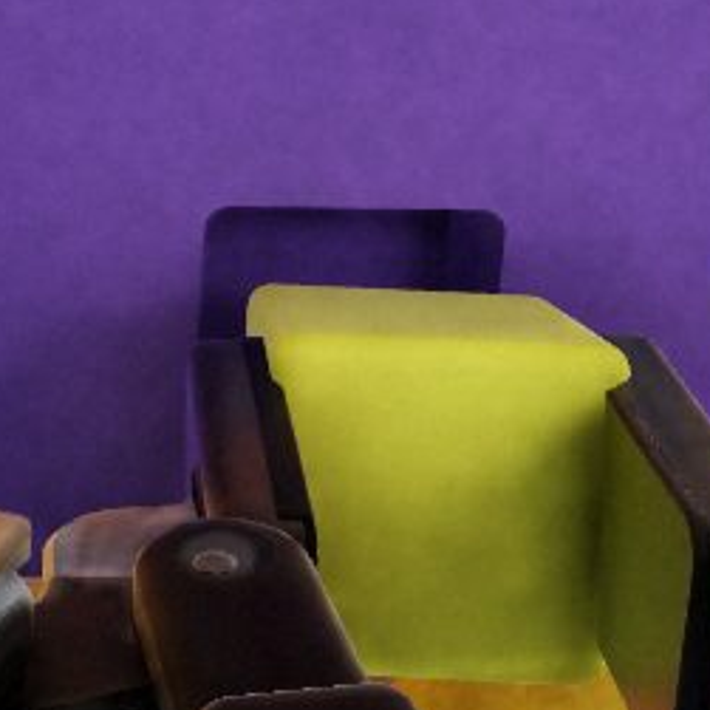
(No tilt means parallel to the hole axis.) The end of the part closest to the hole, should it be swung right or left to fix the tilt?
It should be swung left.

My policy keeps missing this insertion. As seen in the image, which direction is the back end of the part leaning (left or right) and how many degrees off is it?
Left, 8 degrees

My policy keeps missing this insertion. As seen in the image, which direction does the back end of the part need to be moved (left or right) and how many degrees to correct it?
Right, 8 degrees

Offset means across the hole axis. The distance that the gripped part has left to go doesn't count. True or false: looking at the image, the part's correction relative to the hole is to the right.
False

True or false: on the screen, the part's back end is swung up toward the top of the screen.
True

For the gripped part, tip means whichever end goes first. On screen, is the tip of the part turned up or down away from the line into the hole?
down

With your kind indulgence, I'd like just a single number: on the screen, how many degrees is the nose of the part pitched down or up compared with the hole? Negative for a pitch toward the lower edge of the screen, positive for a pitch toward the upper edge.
-7°

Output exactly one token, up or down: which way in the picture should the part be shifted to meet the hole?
up
